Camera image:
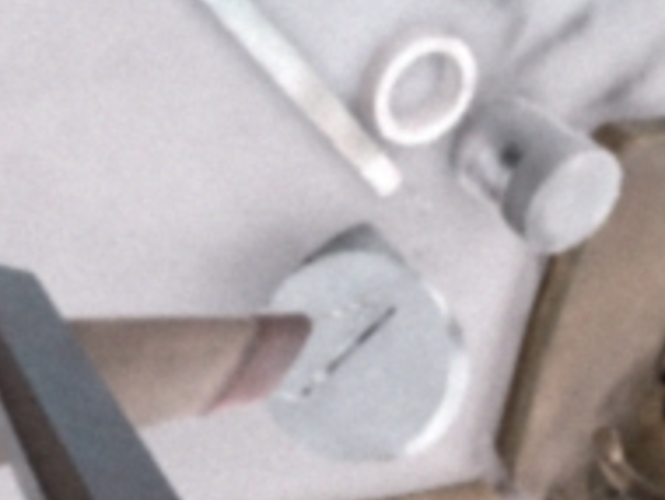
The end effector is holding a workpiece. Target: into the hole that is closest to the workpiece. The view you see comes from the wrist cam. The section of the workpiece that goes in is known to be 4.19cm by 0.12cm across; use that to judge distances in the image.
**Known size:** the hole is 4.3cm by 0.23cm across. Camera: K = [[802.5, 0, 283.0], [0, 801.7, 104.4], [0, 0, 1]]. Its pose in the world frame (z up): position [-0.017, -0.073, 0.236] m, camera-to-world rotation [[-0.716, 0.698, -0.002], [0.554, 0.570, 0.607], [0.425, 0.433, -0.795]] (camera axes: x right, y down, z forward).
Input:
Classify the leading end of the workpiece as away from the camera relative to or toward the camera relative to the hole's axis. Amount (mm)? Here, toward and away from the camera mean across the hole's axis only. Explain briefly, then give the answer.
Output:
Leading end at (342, 347), hole at (348, 351)
Gap along the axis ≈ 19.4 mm
Pushed straight in, it lands at (358, 353)
Its miss has a component of 9.9 px toward the camera
Scale that way ≈ 2.88 px/mm
Offset = 9.9 / 2.88 = 3.4 mm
=> Toward, 3.4 mm
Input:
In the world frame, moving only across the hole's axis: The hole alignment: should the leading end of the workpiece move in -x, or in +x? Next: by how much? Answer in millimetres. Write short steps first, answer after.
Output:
Move down in the image ≈ 0.6 mm, along [0.86, 0.20, 0.47]
Move away from the camera ≈ 3.4 mm, along [0.51, -0.33, -0.79]
x: 0.6 × 0.86 + 3.4 × 0.51 = 2.2 mm
=> +x, 2.2 mm
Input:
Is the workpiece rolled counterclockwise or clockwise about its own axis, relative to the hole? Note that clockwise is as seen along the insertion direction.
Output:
Counterclockwise
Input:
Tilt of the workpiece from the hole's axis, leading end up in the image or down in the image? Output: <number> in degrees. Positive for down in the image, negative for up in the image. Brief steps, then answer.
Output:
Leading end at (342, 347)
50 mm back along its center line: (274, 356)
If it were straight, that would be at (288, 329)
The difference has a component of 29.4 px down in the image
At about 3.97 px/mm, that's 29.4 / 3.97 = 7.4 mm
Its rear end leans asin(7.4 / 50) = 9° that way, so its leading end points up in the image
=> -9
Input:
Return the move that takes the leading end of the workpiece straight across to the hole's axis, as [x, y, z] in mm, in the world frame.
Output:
[2.2, -1.0, -2.4]
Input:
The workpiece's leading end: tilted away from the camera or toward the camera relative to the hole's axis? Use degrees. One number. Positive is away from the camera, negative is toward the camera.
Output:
-2
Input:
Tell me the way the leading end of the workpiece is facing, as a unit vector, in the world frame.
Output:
[-0.14, 0.89, -0.43]
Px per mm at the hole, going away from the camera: 2.9
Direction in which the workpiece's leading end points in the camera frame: [0.42, 0.22, 0.88]
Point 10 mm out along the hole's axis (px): (340, 349)
